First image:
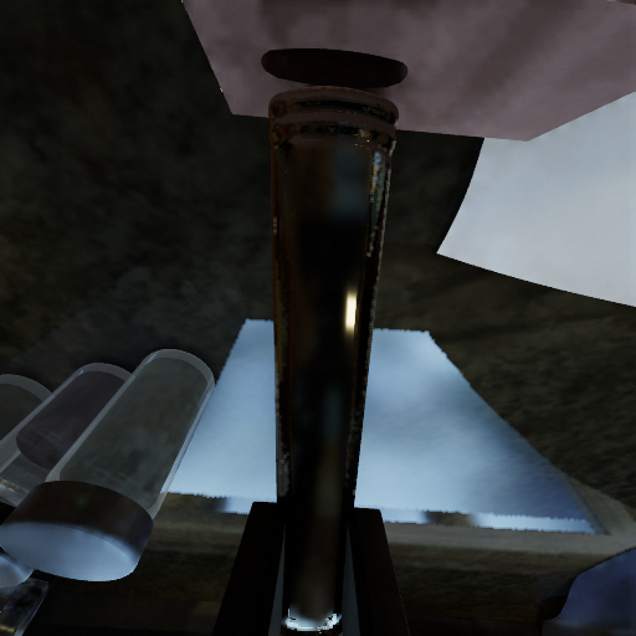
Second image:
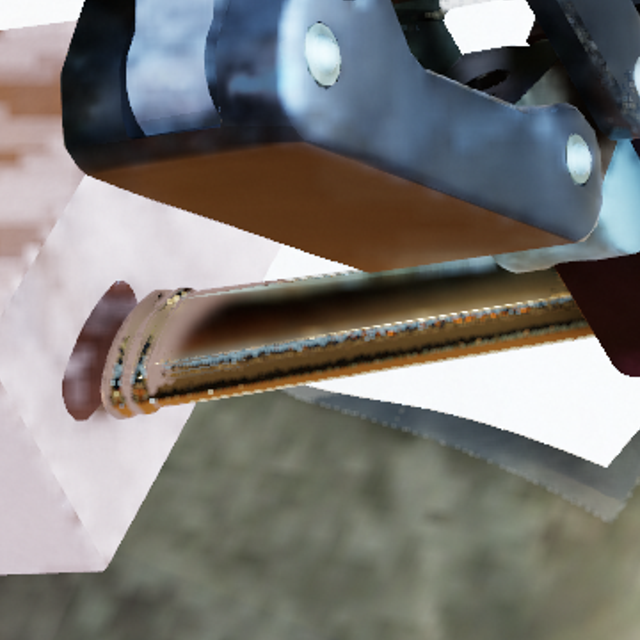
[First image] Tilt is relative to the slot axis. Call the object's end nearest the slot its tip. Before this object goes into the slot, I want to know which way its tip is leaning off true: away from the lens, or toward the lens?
Away from the lens
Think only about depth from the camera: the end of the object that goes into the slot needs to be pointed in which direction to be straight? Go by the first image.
Toward the camera
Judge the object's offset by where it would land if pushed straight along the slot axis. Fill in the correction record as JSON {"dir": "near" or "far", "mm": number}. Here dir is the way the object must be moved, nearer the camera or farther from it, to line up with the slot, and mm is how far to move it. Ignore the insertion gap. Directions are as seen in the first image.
{"dir": "near", "mm": 2}
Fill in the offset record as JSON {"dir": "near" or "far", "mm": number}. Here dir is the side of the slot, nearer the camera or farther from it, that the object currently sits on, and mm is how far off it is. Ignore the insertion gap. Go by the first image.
{"dir": "far", "mm": 2}
